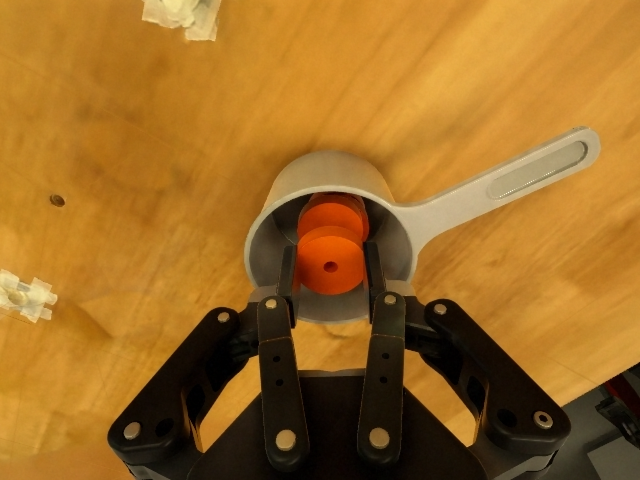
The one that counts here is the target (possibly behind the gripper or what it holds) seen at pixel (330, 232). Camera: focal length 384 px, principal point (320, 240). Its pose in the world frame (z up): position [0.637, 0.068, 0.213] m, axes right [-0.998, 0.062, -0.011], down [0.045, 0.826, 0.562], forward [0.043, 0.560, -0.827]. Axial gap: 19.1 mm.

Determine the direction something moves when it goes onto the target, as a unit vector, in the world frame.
[0.00, 0.00, -1.00]

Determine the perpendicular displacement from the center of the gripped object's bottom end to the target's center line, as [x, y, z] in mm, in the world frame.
[-0.3, -1.9, 0.0]

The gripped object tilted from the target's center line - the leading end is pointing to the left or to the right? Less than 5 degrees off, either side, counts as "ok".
ok

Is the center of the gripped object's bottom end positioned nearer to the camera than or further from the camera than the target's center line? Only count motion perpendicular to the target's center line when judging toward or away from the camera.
Further

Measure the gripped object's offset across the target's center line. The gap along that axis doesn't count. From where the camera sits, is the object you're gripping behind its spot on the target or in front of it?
Behind

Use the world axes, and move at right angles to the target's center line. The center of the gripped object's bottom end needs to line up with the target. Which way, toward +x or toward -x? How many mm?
-x, 0.3 mm

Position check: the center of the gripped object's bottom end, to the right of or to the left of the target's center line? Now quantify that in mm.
Left, 0.2 mm

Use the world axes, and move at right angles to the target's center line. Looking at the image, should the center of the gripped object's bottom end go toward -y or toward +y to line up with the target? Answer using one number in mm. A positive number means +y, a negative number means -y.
-1.9

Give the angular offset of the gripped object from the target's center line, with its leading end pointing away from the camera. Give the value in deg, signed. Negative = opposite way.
0.4
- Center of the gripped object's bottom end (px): (330, 255)
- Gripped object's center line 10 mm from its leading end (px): (330, 267)
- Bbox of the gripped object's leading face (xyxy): [295, 225, 365, 282]
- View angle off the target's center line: 33.0 degrees
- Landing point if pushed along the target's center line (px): (330, 234)
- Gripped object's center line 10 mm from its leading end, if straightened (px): (330, 267)
